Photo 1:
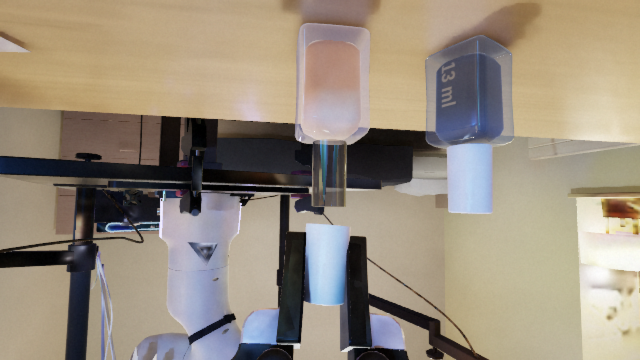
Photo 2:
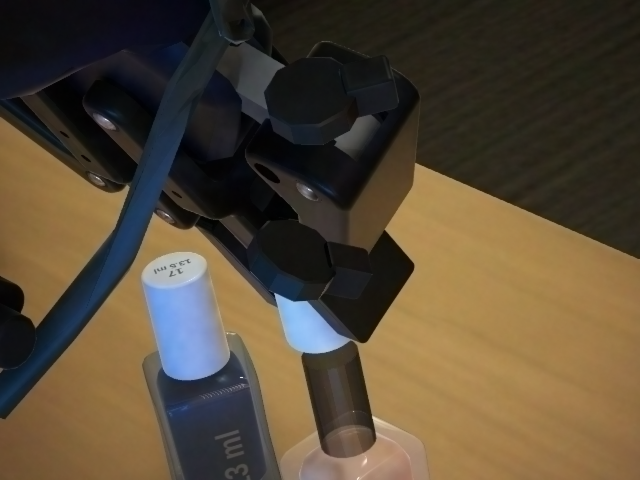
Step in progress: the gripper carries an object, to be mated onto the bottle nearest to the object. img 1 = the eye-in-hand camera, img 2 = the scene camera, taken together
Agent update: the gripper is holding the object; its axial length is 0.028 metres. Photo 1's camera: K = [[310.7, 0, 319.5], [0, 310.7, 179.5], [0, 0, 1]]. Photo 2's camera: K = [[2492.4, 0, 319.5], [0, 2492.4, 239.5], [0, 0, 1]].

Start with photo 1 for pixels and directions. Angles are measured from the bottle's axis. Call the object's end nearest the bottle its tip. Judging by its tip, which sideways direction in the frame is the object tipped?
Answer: Right

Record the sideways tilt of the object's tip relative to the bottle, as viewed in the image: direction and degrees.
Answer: Right, 3°

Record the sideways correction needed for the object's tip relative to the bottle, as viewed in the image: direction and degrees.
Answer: Left, 3°

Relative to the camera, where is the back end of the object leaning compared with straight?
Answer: Toward the camera
